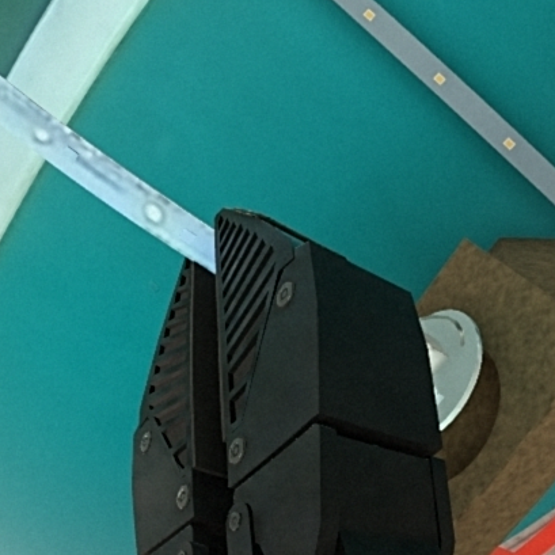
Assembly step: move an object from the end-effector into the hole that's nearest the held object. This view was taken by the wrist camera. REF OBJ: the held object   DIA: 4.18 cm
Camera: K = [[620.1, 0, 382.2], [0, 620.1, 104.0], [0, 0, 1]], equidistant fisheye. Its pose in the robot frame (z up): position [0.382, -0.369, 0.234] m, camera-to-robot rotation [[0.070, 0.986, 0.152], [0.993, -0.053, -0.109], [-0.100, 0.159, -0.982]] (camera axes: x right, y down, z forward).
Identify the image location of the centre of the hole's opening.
(435, 411)

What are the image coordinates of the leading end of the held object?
(427, 377)

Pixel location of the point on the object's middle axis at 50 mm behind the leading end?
(283, 292)

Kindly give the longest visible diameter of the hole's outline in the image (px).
158 px

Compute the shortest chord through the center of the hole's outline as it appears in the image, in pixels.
109 px

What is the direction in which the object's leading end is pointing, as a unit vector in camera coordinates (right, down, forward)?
[0.75, 0.60, 0.29]

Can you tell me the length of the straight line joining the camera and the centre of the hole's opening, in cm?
18.6 cm

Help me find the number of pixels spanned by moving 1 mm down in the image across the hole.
3.4

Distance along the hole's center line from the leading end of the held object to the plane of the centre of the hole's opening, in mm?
8.3 mm

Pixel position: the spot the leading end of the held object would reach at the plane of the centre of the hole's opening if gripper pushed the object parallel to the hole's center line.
(447, 387)

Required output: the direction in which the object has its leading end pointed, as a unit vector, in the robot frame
[0.69, 0.68, -0.26]

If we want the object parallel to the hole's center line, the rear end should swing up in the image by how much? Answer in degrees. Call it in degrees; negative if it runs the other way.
-2.7

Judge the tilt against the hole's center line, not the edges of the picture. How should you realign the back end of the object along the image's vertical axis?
Tilt it down

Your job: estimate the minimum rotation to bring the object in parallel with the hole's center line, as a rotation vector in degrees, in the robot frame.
[-5, 4, -1]

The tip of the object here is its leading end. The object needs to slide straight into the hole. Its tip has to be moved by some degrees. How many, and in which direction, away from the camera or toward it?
5.8 degrees, away from the camera.
